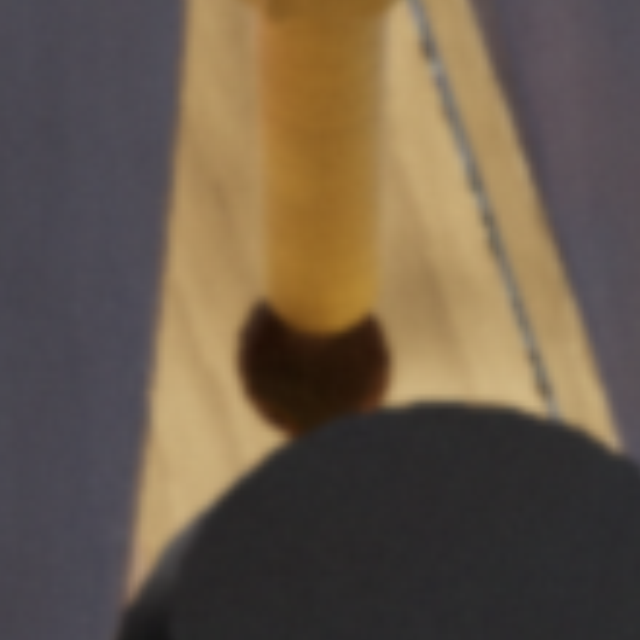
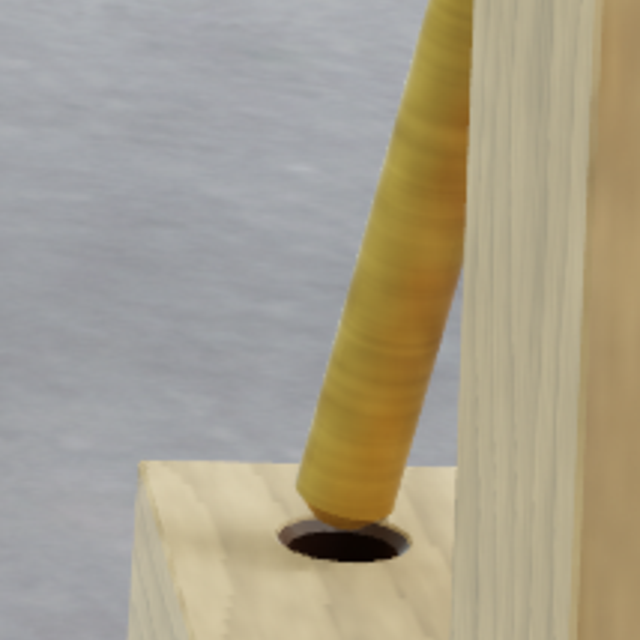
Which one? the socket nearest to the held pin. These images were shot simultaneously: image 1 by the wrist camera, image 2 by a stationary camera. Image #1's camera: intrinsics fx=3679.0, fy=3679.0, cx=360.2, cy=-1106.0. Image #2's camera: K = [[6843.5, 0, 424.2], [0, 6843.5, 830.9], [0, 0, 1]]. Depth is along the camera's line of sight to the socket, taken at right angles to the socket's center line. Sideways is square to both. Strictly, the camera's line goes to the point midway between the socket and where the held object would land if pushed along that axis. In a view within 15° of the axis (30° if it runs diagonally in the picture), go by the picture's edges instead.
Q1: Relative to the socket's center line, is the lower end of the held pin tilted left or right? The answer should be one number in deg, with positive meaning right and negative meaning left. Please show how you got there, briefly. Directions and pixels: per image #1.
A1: Lower end at (322, 284)
30 mm back along its center line: (320, 23)
If it were straight, that would be at (450, 64)
The difference has a component of 133.0 px left
At about 23.01 px/mm, that's 133.0 / 23.01 = 5.8 mm
Its upper end leans asin(5.8 / 30) = 11° that way, so its lower end points right
Answer: +11
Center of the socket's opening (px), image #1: (314, 360)
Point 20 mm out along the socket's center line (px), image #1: (396, 226)
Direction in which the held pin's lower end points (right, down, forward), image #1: [0.00, 0.67, 0.75]
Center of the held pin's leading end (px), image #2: (338, 516)
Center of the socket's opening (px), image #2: (343, 538)
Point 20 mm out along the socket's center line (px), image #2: (368, 214)
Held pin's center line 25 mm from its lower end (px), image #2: (446, 130)
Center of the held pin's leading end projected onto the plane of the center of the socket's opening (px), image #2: (335, 555)
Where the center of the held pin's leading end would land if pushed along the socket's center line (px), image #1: (313, 299)
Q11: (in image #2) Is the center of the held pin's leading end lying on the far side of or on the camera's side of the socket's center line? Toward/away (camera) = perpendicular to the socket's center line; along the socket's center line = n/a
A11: Camera's side
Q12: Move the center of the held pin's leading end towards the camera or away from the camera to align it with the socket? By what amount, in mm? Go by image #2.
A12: Away, 2.9 mm
